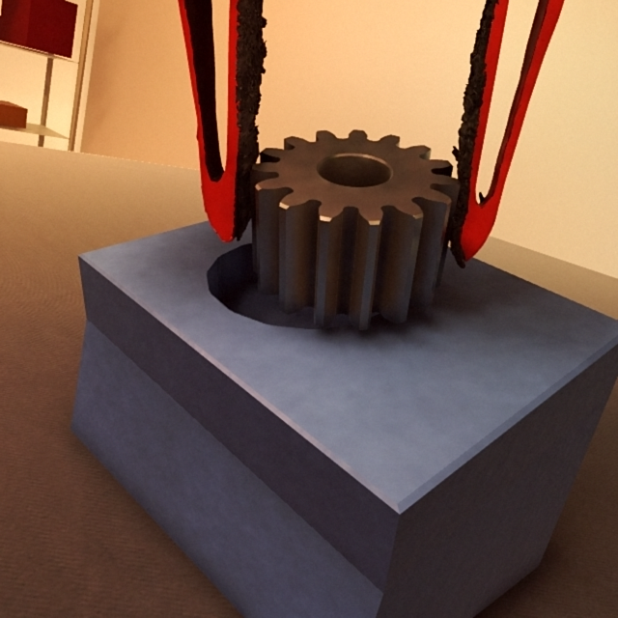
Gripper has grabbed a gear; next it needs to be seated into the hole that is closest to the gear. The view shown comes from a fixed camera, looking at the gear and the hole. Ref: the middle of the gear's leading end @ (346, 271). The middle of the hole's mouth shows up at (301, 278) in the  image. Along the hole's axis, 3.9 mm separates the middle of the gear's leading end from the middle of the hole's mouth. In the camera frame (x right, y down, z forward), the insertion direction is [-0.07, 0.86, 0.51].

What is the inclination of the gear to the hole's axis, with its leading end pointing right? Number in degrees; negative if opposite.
2
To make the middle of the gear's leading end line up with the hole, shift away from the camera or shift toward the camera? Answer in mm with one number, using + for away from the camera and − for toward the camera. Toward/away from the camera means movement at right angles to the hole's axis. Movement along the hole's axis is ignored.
2.4
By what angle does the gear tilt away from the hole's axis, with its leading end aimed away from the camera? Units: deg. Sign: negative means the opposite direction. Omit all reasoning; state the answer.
7
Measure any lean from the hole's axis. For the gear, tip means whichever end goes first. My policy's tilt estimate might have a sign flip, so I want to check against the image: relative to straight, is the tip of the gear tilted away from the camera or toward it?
The tip is tilted away from the camera.
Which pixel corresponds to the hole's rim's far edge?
(307, 239)
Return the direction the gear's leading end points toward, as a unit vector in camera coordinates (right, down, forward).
[-0.03, 0.79, 0.62]
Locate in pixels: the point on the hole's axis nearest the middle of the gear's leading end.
(302, 263)
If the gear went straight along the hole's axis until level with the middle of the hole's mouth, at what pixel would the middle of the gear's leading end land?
(344, 286)
